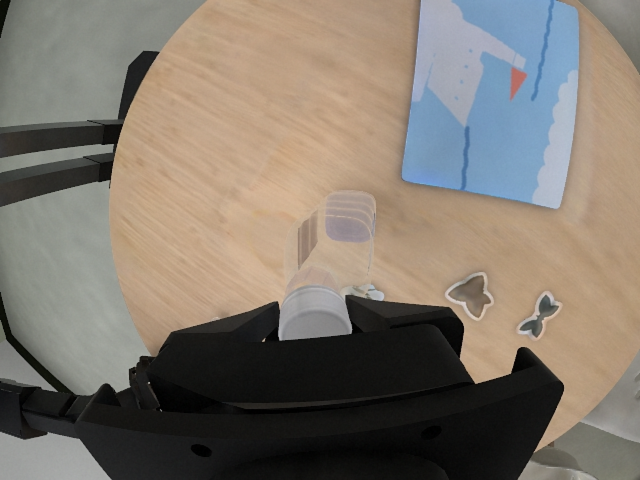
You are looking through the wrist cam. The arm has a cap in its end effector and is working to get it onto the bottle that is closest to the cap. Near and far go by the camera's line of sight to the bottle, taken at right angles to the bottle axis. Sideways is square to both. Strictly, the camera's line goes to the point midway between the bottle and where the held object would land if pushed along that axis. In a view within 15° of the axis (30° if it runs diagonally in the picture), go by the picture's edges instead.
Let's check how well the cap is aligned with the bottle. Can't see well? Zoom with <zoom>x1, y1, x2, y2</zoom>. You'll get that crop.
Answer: <zoom>240, 250, 370, 380</zoom>
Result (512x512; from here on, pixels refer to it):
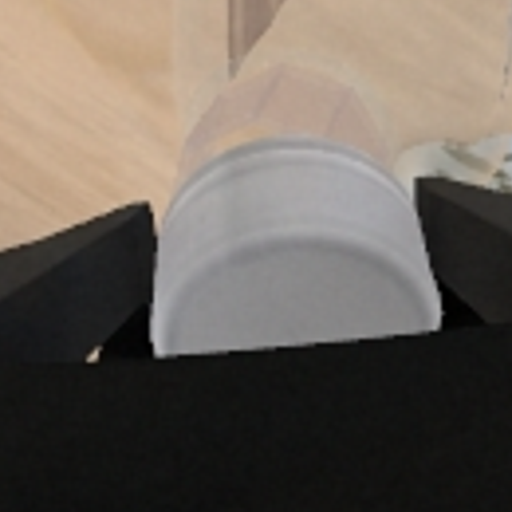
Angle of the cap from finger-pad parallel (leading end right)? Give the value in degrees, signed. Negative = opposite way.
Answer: 0
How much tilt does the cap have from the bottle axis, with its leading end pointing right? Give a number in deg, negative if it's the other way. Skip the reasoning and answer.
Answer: -16
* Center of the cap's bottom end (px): (289, 236)
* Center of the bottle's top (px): (266, 208)
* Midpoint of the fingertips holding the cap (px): (287, 239)
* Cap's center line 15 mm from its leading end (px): (295, 311)
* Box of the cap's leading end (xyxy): [163, 129, 413, 331]
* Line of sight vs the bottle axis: 32°
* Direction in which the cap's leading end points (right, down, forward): [-0.07, -0.39, 0.92]
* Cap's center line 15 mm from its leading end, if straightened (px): (260, 299)
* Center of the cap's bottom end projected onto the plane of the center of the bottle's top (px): (299, 213)
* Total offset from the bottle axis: 4.4 mm
